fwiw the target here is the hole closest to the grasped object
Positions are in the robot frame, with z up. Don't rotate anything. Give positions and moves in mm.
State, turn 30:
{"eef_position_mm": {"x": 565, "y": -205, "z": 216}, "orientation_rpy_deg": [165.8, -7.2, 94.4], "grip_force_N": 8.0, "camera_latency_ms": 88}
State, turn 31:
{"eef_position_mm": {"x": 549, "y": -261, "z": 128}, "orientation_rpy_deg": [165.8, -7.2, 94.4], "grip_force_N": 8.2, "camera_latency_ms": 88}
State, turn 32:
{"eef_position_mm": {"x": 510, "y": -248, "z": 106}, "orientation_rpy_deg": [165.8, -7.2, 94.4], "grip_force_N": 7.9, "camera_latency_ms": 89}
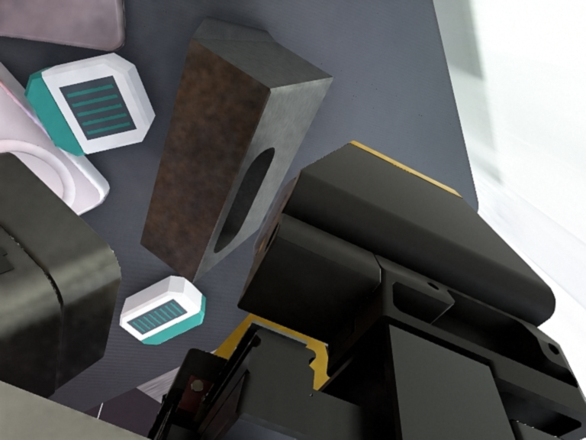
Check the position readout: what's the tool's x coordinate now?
510
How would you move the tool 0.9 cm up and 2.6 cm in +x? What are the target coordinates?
{"x": 536, "y": -248, "z": 115}
